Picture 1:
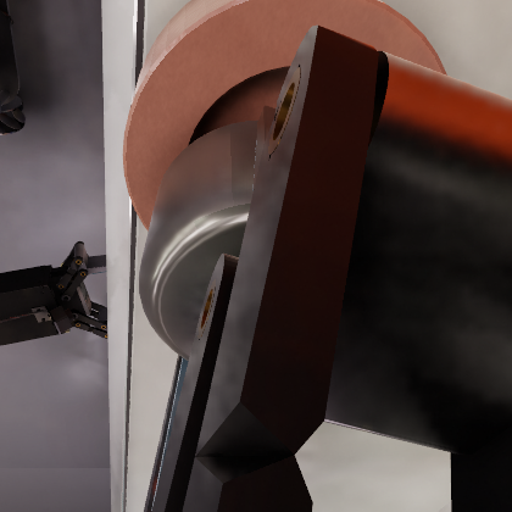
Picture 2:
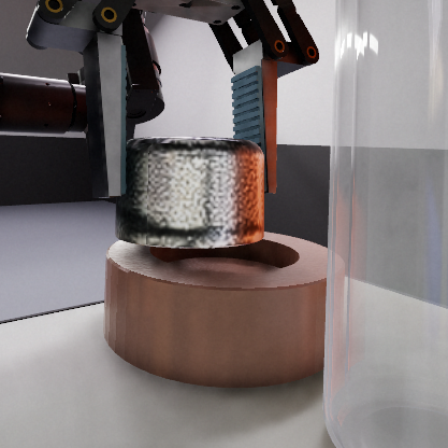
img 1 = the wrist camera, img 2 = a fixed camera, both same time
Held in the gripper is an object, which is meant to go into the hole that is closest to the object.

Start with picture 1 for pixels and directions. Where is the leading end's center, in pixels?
(258, 217)

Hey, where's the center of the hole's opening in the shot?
(289, 174)

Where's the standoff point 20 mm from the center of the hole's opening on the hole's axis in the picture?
(301, 211)

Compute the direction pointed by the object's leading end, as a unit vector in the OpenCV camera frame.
[-0.02, -0.63, 0.78]

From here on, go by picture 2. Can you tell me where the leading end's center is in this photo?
(189, 235)

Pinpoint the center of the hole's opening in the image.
(224, 250)

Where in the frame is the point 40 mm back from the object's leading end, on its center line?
(191, 143)

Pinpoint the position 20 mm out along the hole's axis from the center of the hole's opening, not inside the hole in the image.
(225, 204)

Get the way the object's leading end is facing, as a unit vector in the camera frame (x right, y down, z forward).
[-0.01, 1.00, -0.07]

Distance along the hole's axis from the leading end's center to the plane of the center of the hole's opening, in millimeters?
6 mm

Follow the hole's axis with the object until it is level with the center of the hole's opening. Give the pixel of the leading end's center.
(189, 249)

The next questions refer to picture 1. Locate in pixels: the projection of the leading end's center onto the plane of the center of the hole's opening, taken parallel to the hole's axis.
(255, 206)

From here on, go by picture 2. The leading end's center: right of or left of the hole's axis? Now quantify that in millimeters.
Left, 15 mm

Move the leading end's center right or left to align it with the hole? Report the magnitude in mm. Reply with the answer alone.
Right, 15 mm

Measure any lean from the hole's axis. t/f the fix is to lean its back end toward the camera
true

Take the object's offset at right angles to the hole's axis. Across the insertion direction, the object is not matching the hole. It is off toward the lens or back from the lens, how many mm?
Toward the lens, 2 mm.

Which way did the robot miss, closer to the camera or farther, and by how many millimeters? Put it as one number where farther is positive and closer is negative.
-2 mm

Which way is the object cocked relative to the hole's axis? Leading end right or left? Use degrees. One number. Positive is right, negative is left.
1
